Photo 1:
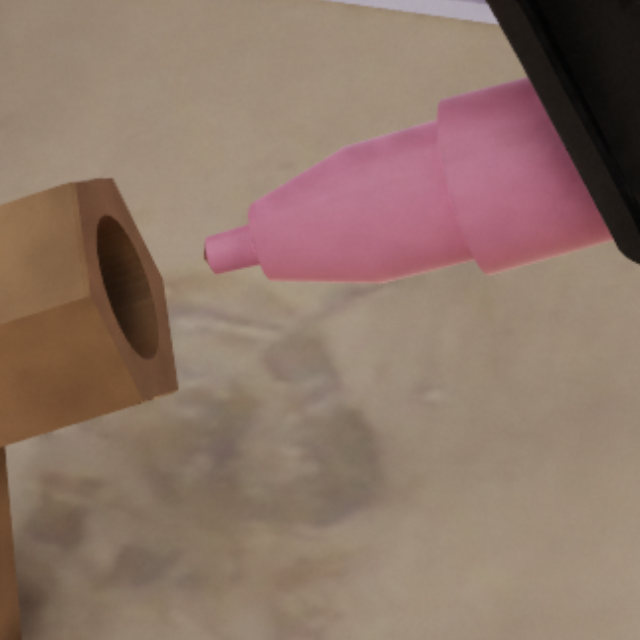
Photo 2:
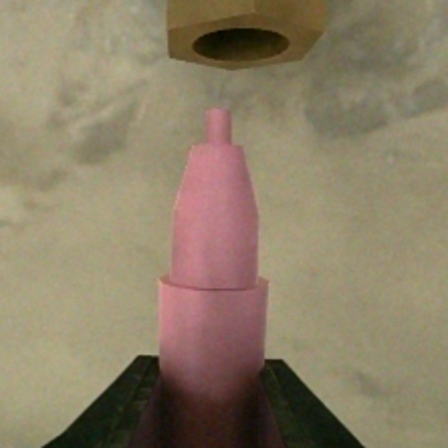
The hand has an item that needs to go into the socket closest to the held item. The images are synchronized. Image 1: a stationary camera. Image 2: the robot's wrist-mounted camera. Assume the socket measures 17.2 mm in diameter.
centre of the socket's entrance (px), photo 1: x=127, y=287
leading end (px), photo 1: x=203, y=258
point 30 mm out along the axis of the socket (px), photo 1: x=373, y=209
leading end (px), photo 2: x=219, y=105
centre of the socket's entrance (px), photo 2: x=240, y=46
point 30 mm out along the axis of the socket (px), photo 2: x=235, y=215
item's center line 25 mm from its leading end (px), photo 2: x=214, y=247
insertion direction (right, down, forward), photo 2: [0.02, -1.00, -0.10]
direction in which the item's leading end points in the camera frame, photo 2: [0.02, -0.99, -0.15]
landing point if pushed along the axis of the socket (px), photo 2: x=220, y=40
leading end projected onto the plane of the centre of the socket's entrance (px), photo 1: x=115, y=286
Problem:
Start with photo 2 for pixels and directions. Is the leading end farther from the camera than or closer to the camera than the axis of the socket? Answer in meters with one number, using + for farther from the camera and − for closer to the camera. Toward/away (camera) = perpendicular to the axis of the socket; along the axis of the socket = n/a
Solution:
-0.0030
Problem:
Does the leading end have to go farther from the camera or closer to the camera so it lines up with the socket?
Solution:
farther
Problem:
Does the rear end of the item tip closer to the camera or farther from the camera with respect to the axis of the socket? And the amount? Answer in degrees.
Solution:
3° farther
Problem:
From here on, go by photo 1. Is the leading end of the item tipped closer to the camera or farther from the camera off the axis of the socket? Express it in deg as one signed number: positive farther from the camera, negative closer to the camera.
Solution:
-1
